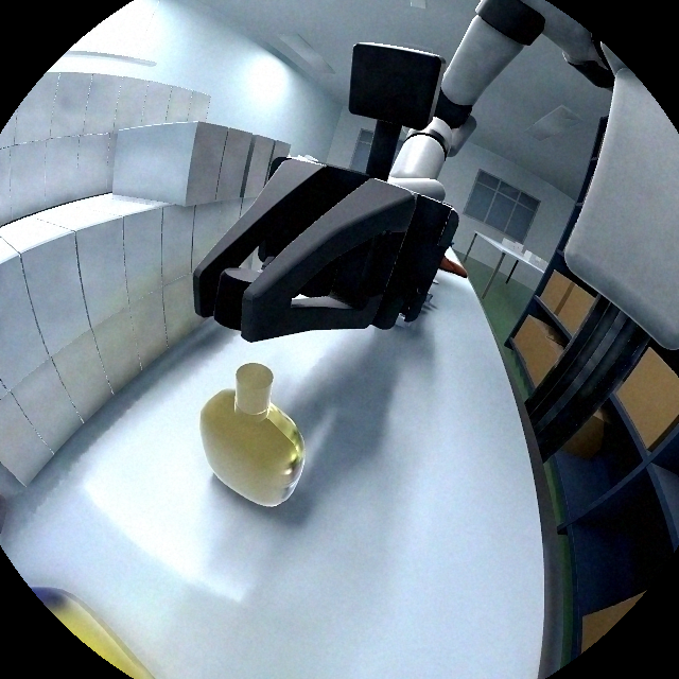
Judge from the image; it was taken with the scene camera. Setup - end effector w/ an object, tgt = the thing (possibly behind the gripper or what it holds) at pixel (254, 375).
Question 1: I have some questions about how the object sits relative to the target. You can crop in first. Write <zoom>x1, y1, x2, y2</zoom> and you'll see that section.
<zoom>140, 240, 320, 420</zoom>
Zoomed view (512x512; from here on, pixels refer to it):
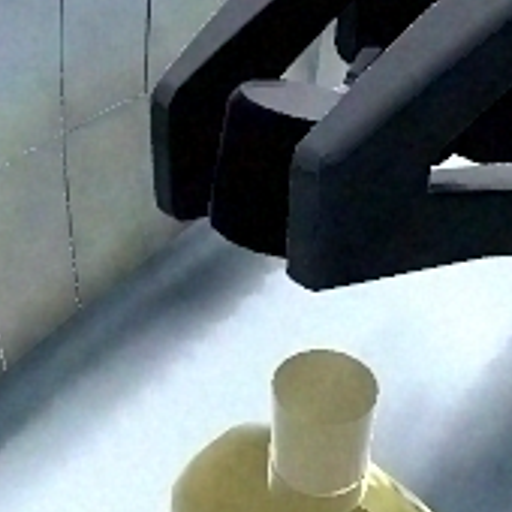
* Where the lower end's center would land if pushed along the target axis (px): (272, 327)
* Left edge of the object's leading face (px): (207, 214)
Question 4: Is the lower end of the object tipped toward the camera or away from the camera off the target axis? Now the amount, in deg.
Toward, 9°
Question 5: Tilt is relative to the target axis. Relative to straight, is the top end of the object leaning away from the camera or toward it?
It leans 9 degrees away from the camera.
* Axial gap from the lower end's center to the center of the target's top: 13.4 mm
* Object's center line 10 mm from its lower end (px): (297, 137)
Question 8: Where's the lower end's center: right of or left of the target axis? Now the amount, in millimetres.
Left, 6.3 mm
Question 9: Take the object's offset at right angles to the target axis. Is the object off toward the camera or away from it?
away
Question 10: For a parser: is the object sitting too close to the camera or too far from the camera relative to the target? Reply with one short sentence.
It is too far from the camera.
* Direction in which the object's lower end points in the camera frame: [-0.33, 0.86, 0.39]
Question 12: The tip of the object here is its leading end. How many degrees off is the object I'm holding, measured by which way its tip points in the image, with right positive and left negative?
-6°
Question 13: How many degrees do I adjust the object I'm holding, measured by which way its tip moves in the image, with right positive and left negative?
6°
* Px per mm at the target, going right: 9.3
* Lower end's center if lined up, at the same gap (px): (335, 284)
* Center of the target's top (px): (325, 385)
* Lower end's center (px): (278, 228)
